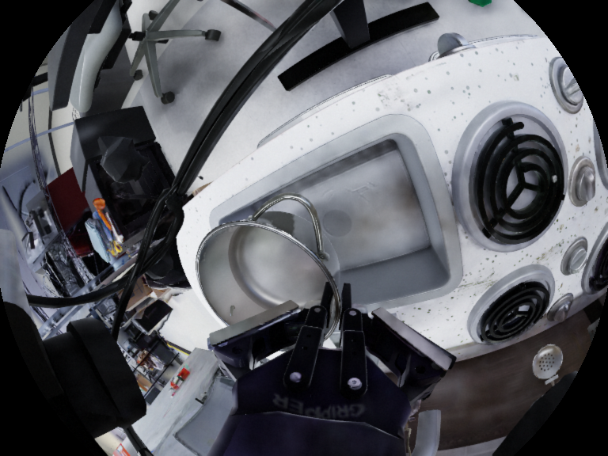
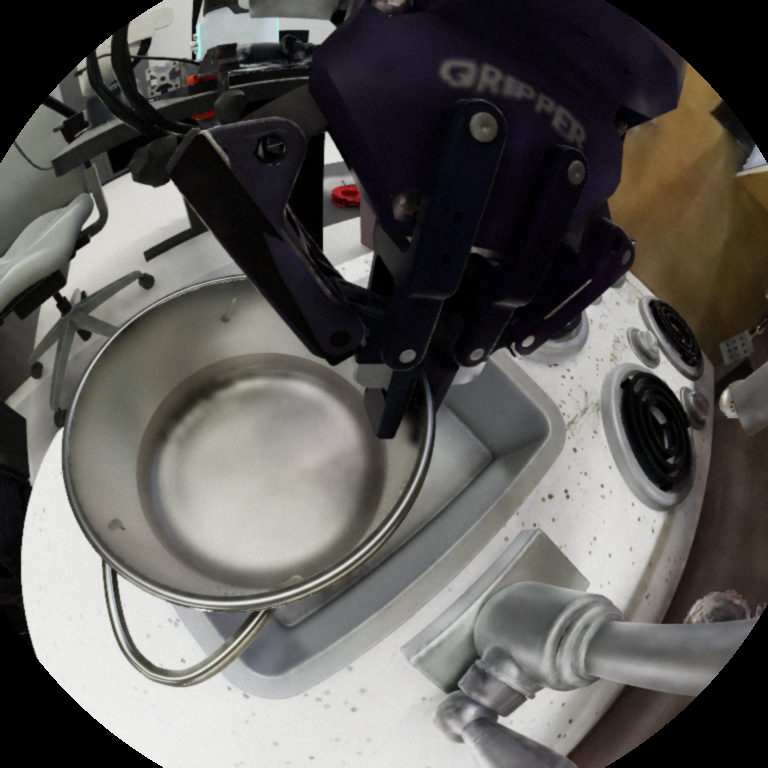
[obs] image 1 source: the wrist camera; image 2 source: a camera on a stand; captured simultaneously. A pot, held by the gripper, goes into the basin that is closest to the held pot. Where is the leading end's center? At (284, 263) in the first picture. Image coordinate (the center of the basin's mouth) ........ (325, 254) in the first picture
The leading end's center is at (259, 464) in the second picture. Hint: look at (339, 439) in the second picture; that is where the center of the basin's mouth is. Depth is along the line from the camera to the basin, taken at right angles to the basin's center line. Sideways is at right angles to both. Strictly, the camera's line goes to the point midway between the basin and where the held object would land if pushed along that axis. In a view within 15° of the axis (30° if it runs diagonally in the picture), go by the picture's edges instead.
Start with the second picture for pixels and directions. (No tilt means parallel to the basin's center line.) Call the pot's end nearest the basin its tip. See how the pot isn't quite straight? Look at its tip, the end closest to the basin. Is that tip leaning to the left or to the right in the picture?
Left
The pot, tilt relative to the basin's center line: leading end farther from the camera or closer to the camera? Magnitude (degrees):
8° closer
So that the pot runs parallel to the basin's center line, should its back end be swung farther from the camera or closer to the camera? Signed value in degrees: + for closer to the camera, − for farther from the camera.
8
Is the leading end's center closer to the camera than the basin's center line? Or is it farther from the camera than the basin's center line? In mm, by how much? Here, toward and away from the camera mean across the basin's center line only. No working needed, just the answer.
1.6 mm closer
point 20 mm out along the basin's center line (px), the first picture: (320, 266)
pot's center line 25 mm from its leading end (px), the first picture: (275, 276)
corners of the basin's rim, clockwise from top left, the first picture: (213, 222), (407, 126), (452, 285), (280, 316)
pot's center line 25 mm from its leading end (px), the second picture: (248, 438)
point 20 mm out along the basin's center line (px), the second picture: (339, 424)
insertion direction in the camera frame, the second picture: [-0.13, 0.51, 0.85]
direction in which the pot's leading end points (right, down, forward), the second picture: [-0.16, 0.64, 0.75]
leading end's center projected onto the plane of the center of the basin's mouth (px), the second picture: (265, 471)
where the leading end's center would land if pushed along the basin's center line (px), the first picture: (288, 257)
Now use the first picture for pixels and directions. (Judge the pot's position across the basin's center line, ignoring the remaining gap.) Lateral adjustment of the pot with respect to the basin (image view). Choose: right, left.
Right
